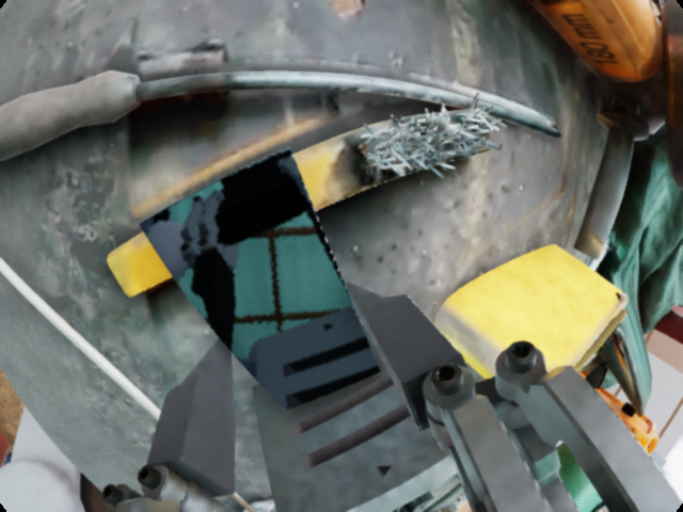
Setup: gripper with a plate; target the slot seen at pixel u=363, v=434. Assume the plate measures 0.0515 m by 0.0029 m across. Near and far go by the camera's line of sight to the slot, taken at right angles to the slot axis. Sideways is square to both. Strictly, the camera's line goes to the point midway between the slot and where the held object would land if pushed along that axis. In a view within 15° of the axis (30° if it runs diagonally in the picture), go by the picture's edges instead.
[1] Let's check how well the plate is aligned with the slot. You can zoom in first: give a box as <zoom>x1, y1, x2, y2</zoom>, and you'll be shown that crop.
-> <zoom>120, 122, 510, 512</zoom>
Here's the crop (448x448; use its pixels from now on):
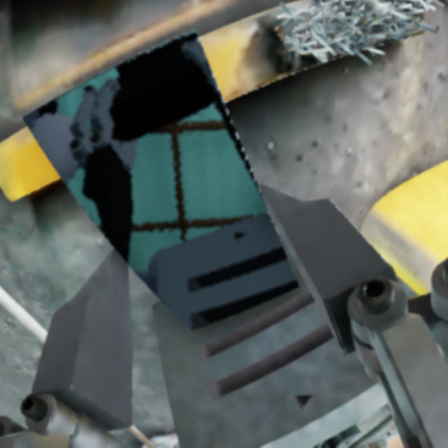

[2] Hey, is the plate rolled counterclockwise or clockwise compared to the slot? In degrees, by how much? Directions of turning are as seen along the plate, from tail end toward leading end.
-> 6° clockwise

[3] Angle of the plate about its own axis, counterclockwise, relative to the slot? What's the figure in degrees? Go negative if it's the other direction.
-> -6
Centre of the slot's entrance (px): (280,359)
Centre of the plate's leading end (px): (243,308)
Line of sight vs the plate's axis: 36°

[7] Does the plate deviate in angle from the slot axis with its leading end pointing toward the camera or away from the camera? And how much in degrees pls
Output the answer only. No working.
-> 6° away
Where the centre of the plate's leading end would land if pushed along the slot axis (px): (249,315)
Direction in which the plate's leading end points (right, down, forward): [0.31, 0.80, 0.52]

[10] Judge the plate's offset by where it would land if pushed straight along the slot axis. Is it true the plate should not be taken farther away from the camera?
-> Yes

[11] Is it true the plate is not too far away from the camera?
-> No
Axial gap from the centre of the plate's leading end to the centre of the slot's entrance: 6.0 mm
